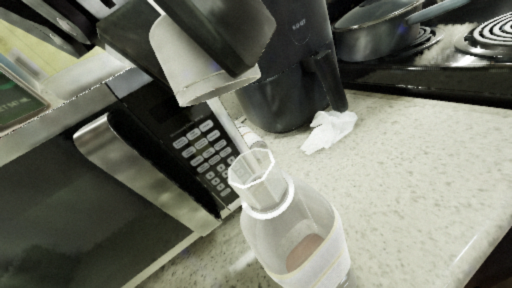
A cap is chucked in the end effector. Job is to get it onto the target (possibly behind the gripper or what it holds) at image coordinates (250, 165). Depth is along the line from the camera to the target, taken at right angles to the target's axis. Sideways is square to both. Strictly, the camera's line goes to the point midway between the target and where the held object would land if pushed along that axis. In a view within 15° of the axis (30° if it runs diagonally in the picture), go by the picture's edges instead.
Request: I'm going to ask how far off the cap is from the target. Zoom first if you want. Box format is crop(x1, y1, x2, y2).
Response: crop(130, 20, 340, 230)
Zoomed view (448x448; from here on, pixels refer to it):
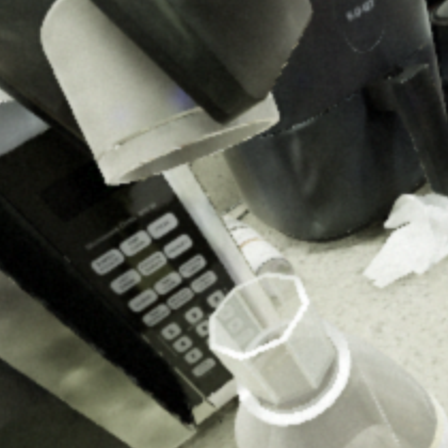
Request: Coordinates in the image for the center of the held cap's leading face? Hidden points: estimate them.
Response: [197, 154]
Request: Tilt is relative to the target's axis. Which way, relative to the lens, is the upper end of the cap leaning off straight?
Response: Away from the lens
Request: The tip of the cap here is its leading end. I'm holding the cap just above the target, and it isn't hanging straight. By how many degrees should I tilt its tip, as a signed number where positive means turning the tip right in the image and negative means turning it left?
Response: 7°
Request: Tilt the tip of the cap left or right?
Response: Right
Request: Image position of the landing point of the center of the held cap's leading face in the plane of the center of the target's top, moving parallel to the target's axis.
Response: [279, 297]
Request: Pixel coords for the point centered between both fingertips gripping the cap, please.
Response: [210, 120]
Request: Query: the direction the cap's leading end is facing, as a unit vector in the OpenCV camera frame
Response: [0.38, 0.89, 0.25]
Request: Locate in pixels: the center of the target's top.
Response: [256, 311]
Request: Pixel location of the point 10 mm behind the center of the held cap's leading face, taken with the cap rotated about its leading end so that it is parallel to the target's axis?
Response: [165, 98]
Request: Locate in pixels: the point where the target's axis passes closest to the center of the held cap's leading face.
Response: [165, 173]
